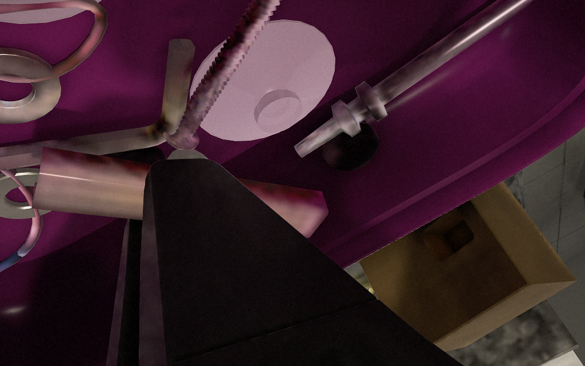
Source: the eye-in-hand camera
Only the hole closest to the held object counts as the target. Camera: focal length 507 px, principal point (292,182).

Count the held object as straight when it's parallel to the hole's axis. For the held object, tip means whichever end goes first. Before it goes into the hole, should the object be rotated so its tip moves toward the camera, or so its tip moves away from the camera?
It should be rotated so its tip moves away from the camera.

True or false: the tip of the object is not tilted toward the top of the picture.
True

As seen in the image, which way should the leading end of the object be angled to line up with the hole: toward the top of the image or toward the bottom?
top

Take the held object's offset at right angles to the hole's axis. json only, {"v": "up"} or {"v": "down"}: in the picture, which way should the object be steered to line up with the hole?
{"v": "down"}

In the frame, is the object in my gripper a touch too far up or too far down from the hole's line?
up

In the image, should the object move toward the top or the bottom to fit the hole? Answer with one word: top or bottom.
bottom

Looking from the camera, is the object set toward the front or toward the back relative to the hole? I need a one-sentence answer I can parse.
It is set toward the front.

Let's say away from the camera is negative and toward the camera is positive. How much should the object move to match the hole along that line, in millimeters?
-2.4 mm
